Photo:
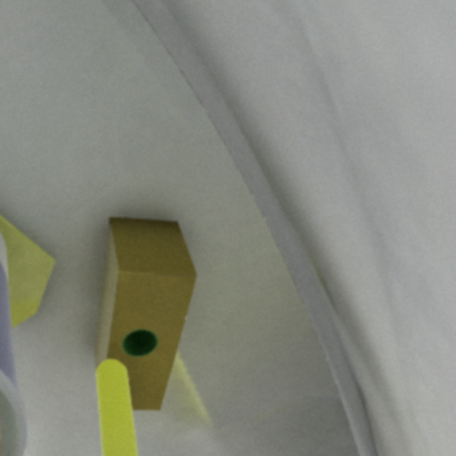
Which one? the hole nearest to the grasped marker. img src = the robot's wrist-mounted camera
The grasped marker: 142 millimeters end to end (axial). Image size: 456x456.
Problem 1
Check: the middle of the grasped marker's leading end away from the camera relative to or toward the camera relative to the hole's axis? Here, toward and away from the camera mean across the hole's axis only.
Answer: Toward

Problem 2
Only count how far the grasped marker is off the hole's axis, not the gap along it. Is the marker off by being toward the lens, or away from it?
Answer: Toward the lens, 11.6 mm.

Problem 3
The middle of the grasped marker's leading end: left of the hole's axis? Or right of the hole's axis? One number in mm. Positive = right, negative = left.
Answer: -12.1

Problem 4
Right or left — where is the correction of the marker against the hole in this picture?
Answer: Right

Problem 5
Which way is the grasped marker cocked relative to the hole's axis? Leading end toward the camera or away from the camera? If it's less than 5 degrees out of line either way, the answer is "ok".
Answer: ok
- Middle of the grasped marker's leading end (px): [110, 366]
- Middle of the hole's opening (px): [139, 343]
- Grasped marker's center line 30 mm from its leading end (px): [117, 434]
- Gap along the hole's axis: 21.2 mm
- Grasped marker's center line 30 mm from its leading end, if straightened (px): [117, 435]
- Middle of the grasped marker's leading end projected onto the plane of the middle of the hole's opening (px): [105, 326]
